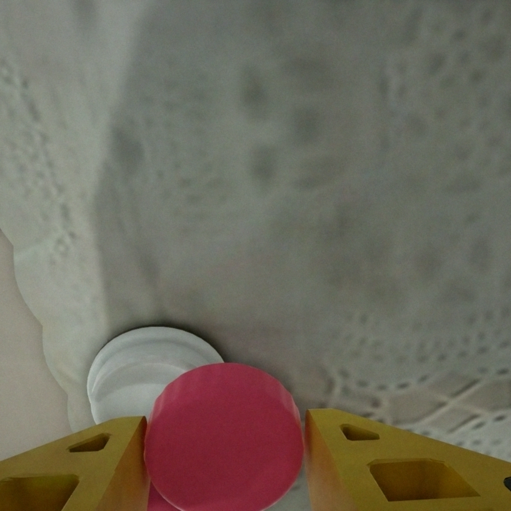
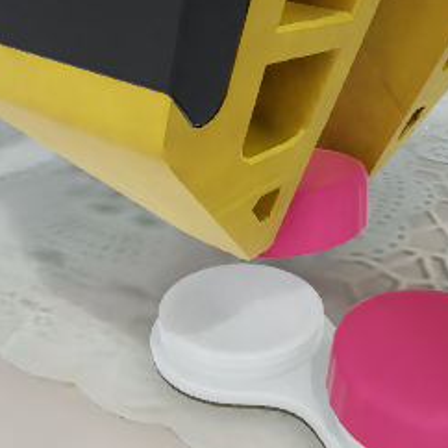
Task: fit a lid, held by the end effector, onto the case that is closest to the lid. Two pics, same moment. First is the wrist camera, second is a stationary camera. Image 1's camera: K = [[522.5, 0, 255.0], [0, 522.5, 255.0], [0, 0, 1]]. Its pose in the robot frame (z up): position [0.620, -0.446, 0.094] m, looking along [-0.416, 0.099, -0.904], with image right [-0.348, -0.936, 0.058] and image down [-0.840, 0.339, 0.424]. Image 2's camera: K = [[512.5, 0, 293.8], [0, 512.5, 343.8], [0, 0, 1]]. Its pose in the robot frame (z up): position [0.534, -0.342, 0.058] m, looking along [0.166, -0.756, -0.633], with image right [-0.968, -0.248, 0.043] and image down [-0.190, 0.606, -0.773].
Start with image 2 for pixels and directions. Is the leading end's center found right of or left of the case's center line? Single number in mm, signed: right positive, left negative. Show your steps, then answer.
Leading end at (283, 220), case at (241, 304)
Gap along the axis ≈ 8.6 mm
Pushed straight on, it lands at (282, 265)
Its miss has a component of 40.0 px right
Scale that way ≈ 5.9 px/mm
Offset = 40.0 / 5.9 = 6.8 mm
Answer: +6.8

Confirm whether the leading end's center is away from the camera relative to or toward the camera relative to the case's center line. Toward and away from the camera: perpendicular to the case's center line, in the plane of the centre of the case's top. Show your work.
Image 2: leading end at (283, 220), case at (241, 304)
Image 1: leading end at (224, 429), case at (156, 409)
Let g be the gap along the axis, d the offset away from image 2's camera, and s the offset to the right in image 2
s ≈ 6.8 mm
In image 2 it looks 14.0 mm out along the axis: 0.82 g + 0.57 d - 0.03 s = 14.0
In image 1 it looks 2.1 mm out along the axis: 0.67 g - 0.56 d + 0.49 s = 2.1
Solving: g = 8.6 mm, d = 12.5 mm
Answer: Away

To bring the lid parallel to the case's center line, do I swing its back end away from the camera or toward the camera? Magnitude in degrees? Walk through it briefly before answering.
Leading end at (283, 220)
10 mm back along its center line: (278, 160)
If it were straight, that would be at (285, 161)
The difference has a component of 1.7 px away from the camera
At about 2.29 px/mm, that's 1.7 / 2.29 = 0.7 mm
Its back end leans asin(0.7 / 10) = 4° that way, so its leading end points toward the camera
Answer: 4 degrees toward
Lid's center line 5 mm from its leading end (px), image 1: (224, 446)
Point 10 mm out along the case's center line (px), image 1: (149, 446)
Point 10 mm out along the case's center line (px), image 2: (240, 248)
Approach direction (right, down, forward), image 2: [-0.04, 0.77, 0.63]
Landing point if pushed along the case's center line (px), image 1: (224, 398)

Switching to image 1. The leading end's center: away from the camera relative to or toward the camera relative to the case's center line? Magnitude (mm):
3.7 mm toward

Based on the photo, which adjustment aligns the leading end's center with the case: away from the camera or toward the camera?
Away
